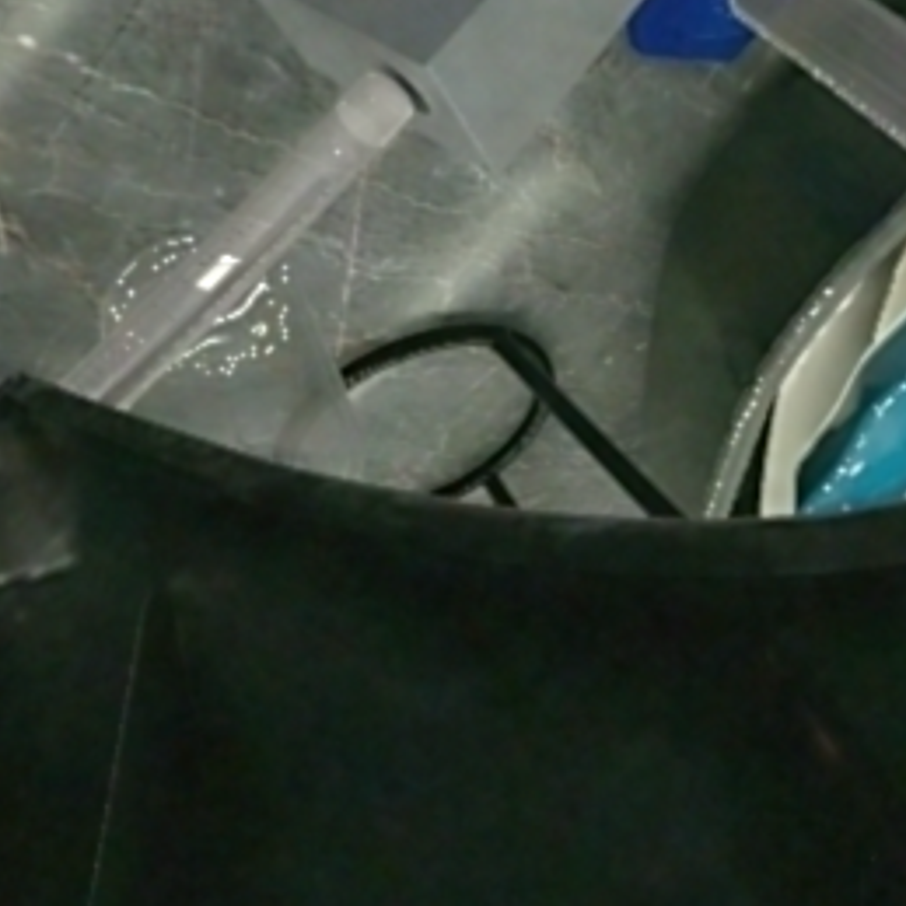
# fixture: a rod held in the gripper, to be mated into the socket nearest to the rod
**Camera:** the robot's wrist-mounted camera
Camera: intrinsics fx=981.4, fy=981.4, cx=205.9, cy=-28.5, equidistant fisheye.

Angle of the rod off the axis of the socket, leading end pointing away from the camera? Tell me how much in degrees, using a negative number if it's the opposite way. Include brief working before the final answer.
If it were straight, the rod would be seen about 77° from end-on
It's seen about 65° from end-on
Its back end leans 77 - 65 = 12° nearer to the camera, so its leading end points further from the camera
=> 12
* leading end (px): [388, 95]
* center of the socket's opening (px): [397, 83]
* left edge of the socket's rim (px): [363, 52]
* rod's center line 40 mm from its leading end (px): [142, 348]
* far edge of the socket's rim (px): [390, 91]
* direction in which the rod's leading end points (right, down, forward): [0.69, -0.62, 0.37]
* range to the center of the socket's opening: 11.4 cm
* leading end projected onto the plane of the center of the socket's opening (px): [397, 85]
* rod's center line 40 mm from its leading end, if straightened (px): [144, 347]
